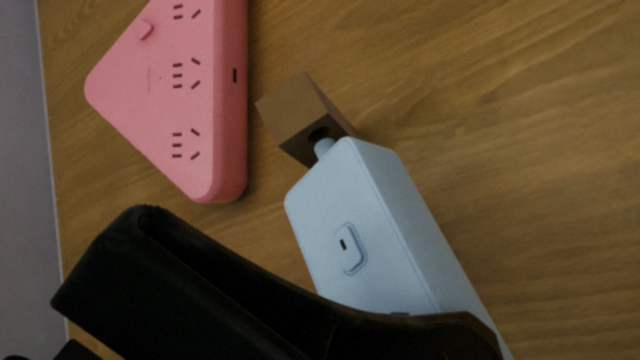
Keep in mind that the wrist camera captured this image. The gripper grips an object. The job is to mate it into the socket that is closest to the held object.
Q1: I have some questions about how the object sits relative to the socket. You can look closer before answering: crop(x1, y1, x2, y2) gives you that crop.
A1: crop(270, 110, 370, 210)
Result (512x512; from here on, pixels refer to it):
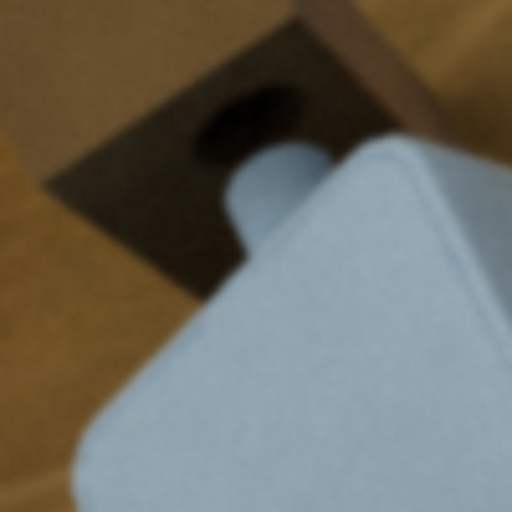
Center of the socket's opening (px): [250, 126]
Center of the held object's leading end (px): [276, 178]
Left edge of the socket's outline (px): [193, 158]
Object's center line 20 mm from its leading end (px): [368, 370]
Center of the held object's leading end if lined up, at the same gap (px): [267, 155]
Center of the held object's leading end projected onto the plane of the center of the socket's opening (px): [260, 148]

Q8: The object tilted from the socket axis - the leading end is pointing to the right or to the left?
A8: Right

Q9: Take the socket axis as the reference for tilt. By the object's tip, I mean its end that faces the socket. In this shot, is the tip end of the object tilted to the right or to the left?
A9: It's tilted to the right.

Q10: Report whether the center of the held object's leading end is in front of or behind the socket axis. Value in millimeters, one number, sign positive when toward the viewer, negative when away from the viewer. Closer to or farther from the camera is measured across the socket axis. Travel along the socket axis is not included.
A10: -4.4

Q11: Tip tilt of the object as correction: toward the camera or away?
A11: As correction, the tip should be tilted 9° toward the camera.

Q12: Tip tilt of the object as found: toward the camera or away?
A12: As found, the tip is tilted 9° away from the camera.
